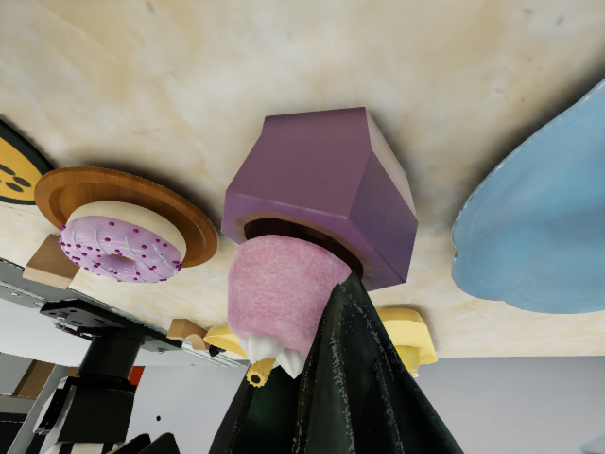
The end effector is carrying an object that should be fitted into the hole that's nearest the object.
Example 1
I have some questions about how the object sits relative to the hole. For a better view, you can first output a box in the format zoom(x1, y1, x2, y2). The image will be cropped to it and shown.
zoom(150, 154, 450, 454)
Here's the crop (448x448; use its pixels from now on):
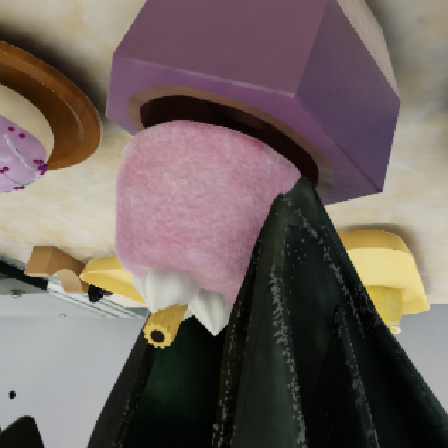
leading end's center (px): [216, 171]
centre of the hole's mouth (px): [226, 150]
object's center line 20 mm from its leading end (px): [198, 236]
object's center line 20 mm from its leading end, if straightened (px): [190, 236]
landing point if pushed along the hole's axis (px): [227, 146]
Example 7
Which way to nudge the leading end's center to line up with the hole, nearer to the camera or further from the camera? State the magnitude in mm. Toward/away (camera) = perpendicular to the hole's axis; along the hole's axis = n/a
3 mm further
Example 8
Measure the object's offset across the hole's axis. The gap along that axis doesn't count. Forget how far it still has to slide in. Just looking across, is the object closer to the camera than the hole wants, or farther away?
closer
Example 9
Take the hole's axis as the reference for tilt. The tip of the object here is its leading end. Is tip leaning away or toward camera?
away
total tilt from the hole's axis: 11°
